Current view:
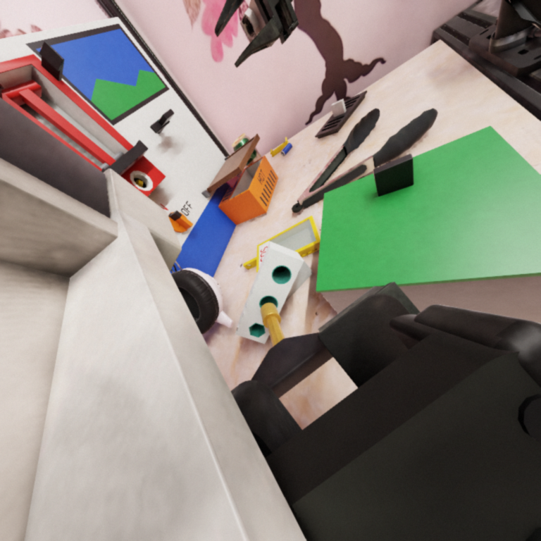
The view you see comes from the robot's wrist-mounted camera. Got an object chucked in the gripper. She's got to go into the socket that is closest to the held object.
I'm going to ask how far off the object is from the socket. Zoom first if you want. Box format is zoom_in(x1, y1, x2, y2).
zoom_in(210, 270, 310, 370)
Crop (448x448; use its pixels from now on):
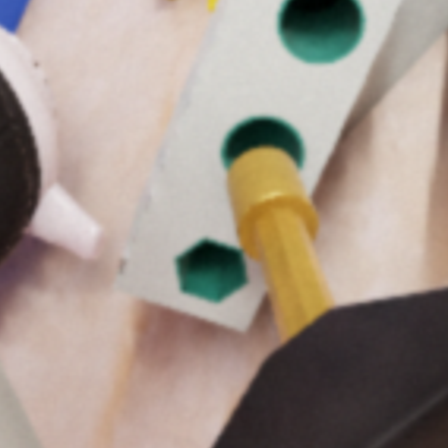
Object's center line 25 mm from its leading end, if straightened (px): [260, 240]
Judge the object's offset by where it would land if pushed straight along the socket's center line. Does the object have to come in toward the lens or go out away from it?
out
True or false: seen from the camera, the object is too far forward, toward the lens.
True
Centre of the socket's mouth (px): [263, 153]
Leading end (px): [260, 176]
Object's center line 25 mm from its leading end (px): [281, 238]
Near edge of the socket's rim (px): [263, 119]
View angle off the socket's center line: 29 degrees
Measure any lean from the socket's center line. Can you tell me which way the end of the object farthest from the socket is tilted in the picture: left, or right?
Right
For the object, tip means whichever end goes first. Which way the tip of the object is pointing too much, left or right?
It points too much to the left.
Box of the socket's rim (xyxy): [225, 119, 301, 187]
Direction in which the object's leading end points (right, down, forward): [-0.18, -0.30, 0.94]
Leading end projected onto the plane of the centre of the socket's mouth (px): [261, 147]
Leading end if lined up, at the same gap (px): [262, 182]
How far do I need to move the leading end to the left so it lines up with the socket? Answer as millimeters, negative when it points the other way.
0
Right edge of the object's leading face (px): [295, 173]
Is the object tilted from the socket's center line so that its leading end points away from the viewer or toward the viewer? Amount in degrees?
0 degrees
